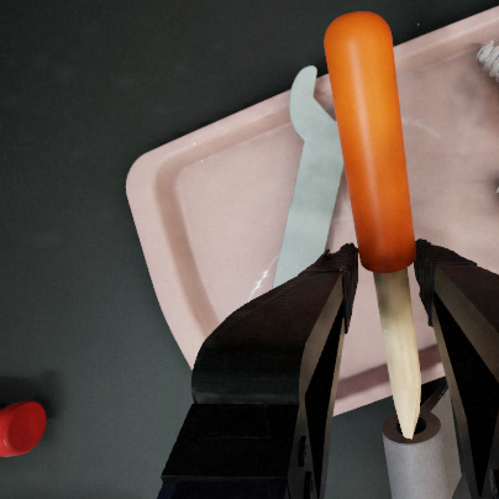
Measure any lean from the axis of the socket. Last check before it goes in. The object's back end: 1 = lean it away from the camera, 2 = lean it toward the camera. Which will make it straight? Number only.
1

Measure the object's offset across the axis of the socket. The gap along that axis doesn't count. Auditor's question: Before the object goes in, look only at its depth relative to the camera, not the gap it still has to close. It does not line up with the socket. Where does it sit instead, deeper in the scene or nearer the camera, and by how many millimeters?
Nearer the camera, 5.7 mm

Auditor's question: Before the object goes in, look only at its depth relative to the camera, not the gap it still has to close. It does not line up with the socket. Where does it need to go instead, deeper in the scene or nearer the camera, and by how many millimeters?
Deeper in the scene, 5.7 mm

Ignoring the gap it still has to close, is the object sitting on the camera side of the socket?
Yes

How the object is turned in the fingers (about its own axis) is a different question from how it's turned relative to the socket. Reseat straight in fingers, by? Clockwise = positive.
-20°

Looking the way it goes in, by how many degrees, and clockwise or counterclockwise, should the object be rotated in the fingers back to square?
It should be rotated 20° counterclockwise back to square.
